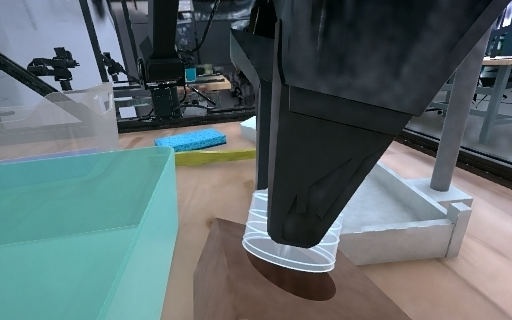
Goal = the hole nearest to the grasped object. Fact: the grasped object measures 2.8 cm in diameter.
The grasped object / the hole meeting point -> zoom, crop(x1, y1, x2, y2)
crop(220, 150, 390, 320)
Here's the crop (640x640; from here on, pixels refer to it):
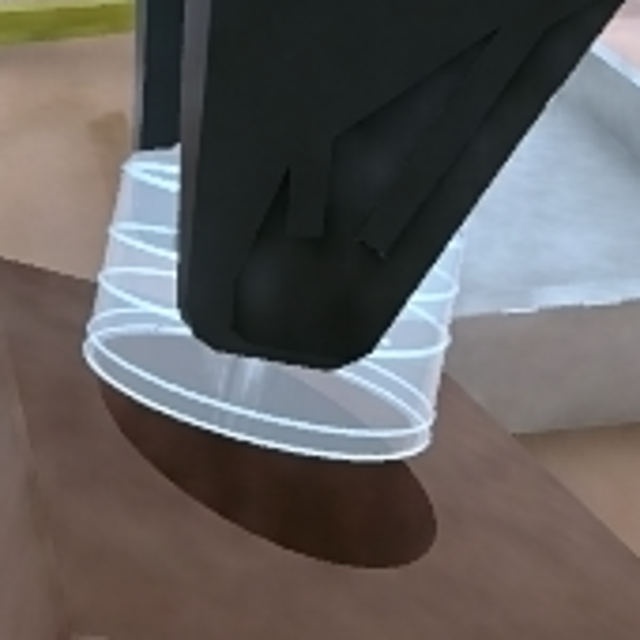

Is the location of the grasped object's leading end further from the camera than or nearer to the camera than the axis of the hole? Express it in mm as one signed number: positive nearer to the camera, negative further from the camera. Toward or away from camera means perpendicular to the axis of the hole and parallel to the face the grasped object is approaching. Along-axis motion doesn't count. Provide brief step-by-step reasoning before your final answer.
Leading end at [251, 386], hole at [263, 433]
Gap along the axis ≈ 3.9 mm
Pushed straight in, it lands at [233, 428]
Its miss has a component of 9.9 px nearer to the camera
Scale that way ≈ 5.38 px/mm
Offset = 9.9 / 5.38 = 1.8 mm
Final answer: 1.8

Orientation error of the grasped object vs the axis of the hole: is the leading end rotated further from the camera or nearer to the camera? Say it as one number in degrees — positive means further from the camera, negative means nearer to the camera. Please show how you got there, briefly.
If it were straight, the grasped object would be seen about 68° from end-on
It's seen about 75° from end-on
Its back end leans 75 - 68 = 7° further from the camera, so its leading end points nearer to the camera
Final answer: -7

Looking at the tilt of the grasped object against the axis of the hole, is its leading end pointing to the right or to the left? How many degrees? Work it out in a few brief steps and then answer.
Leading end at [251, 386]
10 mm back along its center line: [276, 262]
If it were straight, that would be at [299, 274]
The difference has a component of 25.8 px to the left
At about 12.87 px/mm, that's 25.8 / 12.87 = 2.0 mm
Its back end leans asin(2.0 / 10) = 12° that way, so its leading end points to the right
Final answer: Right, 12°

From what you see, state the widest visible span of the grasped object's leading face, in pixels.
358 px

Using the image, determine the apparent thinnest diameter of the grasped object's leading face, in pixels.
96 px

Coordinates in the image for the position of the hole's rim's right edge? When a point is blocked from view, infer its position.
[436, 525]

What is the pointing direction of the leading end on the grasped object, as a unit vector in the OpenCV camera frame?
[-0.21, 0.98, -0.07]

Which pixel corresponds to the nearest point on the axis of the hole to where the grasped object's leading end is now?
[281, 391]
